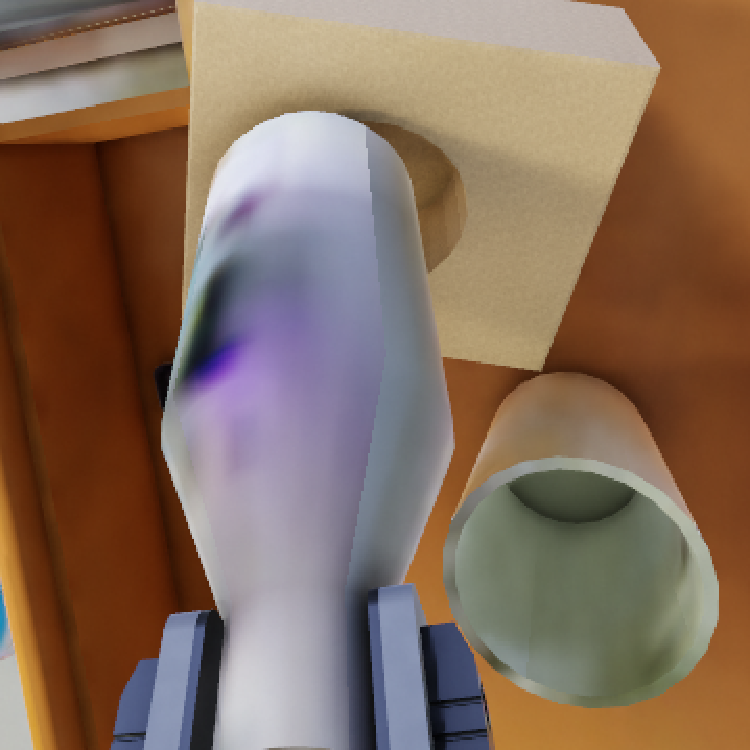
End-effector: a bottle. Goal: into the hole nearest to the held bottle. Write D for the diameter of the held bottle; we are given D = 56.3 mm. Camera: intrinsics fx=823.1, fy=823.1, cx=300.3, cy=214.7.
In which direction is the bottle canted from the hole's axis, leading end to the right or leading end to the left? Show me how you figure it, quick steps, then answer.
Leading end at (311, 189)
50 mm back along its center line: (309, 304)
If it were straight, that would be at (295, 303)
The difference has a component of 14.2 px to the right
At about 4.23 px/mm, that's 14.2 / 4.23 = 3.4 mm
Its rear end leans asin(3.4 / 50) = 4° that way, so its leading end points to the left
Answer: Left
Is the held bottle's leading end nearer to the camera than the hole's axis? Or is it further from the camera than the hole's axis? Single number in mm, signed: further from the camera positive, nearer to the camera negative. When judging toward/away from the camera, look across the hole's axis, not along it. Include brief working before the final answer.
Leading end at (311, 189), hole at (364, 211)
Gap along the axis ≈ 5.2 mm
Pushed straight in, it lands at (312, 180)
Its miss has a component of 26.7 px nearer to the camera
Scale that way ≈ 2.85 px/mm
Offset = 26.7 / 2.85 = 9.4 mm
Answer: -9.4
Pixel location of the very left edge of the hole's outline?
(262, 202)
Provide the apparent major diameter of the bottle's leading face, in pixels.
181
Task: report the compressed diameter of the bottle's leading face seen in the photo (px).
152
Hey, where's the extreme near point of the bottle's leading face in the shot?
(316, 108)
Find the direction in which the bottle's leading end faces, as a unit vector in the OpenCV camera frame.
[0.02, -0.57, 0.82]
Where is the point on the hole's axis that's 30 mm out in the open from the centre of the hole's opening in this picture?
(361, 274)
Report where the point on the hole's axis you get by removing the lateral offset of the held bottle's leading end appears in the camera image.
(363, 221)
